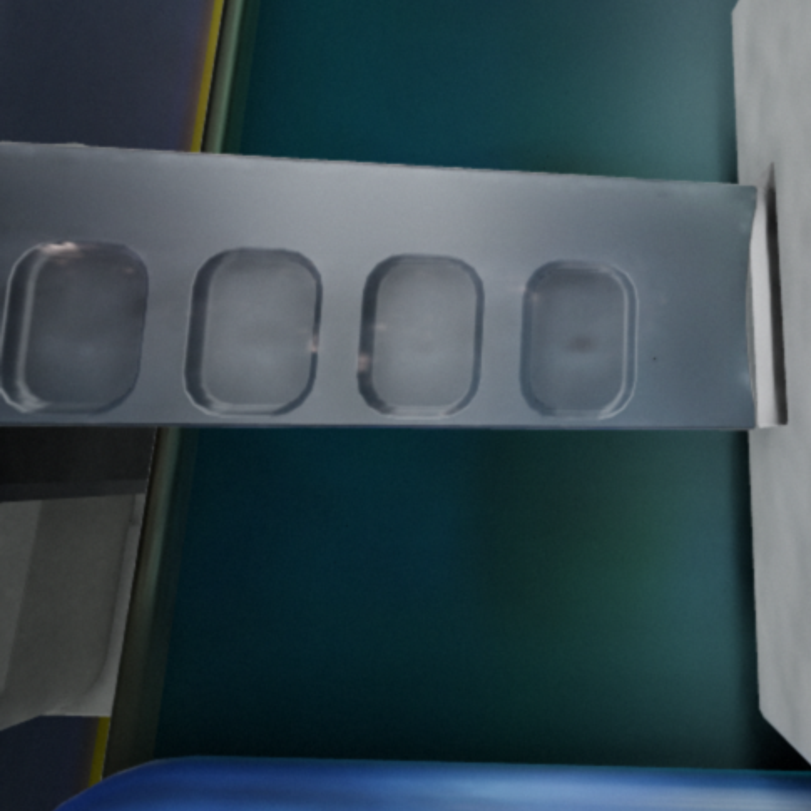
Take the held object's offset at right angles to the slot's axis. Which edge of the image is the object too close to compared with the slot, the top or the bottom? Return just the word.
bottom
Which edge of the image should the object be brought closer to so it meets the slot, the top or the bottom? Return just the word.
top
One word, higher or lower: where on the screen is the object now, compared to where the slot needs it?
lower
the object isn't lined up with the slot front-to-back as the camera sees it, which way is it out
back, away from the camera
